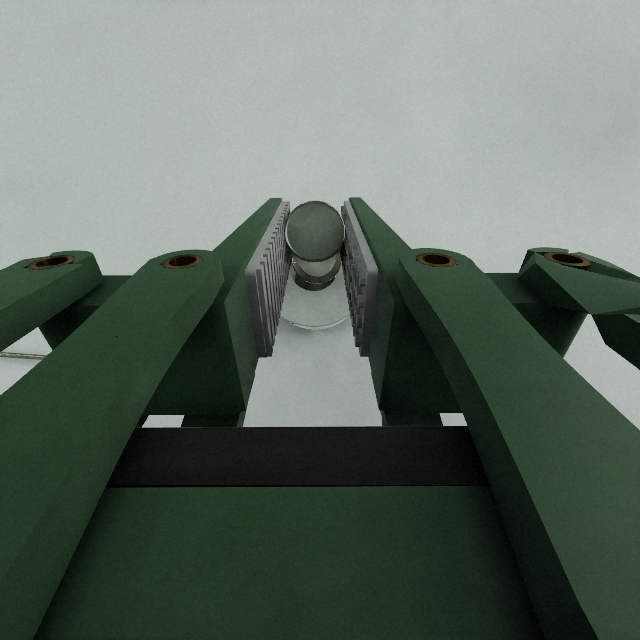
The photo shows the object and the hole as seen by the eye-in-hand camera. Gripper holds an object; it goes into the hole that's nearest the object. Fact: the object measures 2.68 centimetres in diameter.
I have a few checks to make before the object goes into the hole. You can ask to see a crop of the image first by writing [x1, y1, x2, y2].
[240, 150, 400, 310]
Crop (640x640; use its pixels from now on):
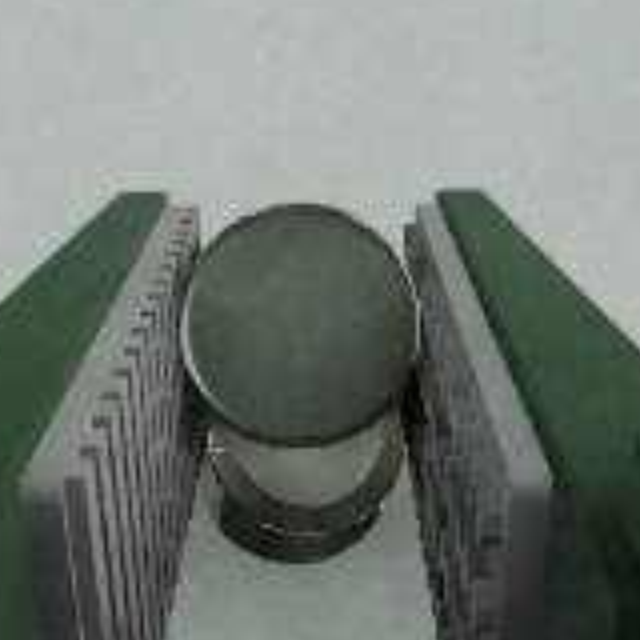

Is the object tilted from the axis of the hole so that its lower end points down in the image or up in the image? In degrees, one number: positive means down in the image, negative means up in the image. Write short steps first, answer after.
Lower end at (307, 434)
50 mm back along its center line: (302, 362)
If it were straight, that would be at (298, 289)
The difference has a component of 71.7 px down in the image
At about 10.68 px/mm, that's 71.7 / 10.68 = 6.7 mm
Its top leans asin(6.7 / 50) = 8° that way, so its lower end points up in the image
So: -8

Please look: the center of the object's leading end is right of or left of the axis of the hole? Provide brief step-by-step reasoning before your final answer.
Lower end at (307, 434), hole at (294, 467)
Gap along the axis ≈ 18.1 mm
Pushed straight in, it lands at (309, 467)
Its miss has a component of 15.0 px right
Scale that way ≈ 6.72 px/mm
Offset = 15.0 / 6.72 = 2.2 mm
So: right

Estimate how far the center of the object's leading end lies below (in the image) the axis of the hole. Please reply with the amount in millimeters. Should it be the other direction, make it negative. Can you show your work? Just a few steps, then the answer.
Lower end at (307, 434), hole at (294, 467)
Gap along the axis ≈ 18.1 mm
Pushed straight in, it lands at (309, 467)
Its miss has a component of 0.0 px up in the image
Scale that way ≈ 6.64 px/mm
Offset = 0.0 / 6.64 = 0.0 mm
So: 0.0

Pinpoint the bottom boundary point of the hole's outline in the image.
(294, 564)

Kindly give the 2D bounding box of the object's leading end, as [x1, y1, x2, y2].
[207, 332, 407, 535]

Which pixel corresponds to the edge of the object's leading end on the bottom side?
(307, 535)

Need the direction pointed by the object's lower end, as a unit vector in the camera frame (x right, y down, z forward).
[0.00, -0.07, 1.00]

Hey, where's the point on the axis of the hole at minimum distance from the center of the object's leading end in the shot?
(290, 434)
